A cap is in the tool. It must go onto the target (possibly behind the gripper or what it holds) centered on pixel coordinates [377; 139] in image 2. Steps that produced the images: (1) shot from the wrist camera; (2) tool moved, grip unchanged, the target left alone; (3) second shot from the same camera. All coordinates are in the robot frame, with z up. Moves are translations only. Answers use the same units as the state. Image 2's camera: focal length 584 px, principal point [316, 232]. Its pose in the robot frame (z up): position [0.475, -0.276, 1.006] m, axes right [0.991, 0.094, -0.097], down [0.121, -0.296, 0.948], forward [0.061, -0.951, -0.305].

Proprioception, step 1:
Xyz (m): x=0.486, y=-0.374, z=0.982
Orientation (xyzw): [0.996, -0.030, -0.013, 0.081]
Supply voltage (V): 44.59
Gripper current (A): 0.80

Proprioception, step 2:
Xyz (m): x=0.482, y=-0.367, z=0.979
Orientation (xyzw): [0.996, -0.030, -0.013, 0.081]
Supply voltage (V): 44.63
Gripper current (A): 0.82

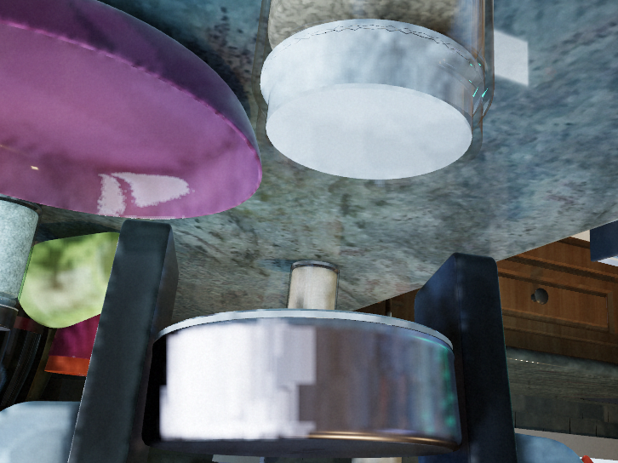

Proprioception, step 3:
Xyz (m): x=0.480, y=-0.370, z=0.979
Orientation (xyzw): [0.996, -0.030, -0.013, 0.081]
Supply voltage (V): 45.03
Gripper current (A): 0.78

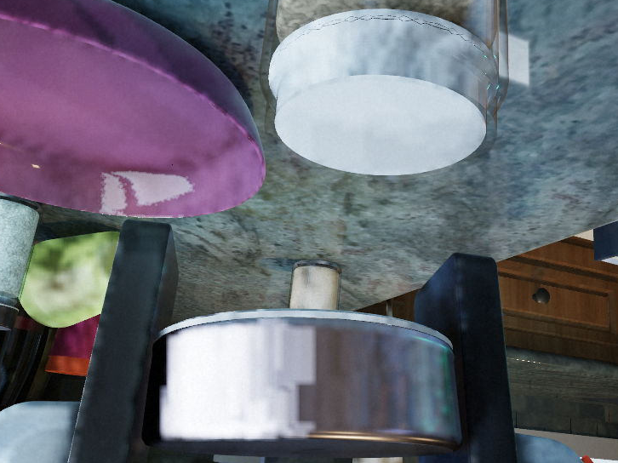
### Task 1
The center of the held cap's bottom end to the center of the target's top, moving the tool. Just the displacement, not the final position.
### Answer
x=0.009, y=-0.002, z=-0.038
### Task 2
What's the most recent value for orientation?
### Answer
[0.996, -0.030, -0.013, 0.081]
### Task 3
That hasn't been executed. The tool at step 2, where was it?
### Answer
x=0.482, y=-0.367, z=0.979
